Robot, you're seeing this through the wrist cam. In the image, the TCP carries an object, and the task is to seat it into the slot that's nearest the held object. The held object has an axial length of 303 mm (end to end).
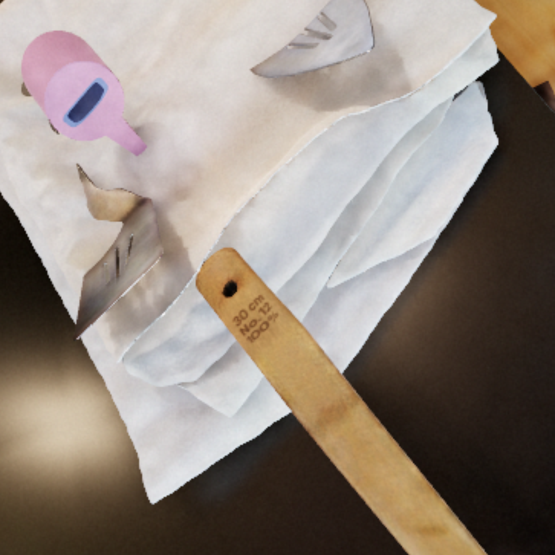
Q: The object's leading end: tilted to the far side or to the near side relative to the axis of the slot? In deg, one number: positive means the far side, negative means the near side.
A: 8
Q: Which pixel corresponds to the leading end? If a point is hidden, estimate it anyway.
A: [211, 263]
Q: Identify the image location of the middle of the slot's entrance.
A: [86, 103]
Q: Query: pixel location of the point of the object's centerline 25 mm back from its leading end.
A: [241, 299]
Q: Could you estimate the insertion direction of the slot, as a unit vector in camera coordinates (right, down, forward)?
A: [-0.57, -0.73, 0.38]
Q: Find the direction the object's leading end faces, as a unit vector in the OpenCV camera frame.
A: [-0.55, -0.67, 0.51]
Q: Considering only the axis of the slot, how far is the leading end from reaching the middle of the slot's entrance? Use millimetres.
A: 124.6 mm
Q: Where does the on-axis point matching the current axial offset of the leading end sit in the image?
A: [211, 263]
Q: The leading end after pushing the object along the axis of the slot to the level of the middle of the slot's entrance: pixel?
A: [87, 104]
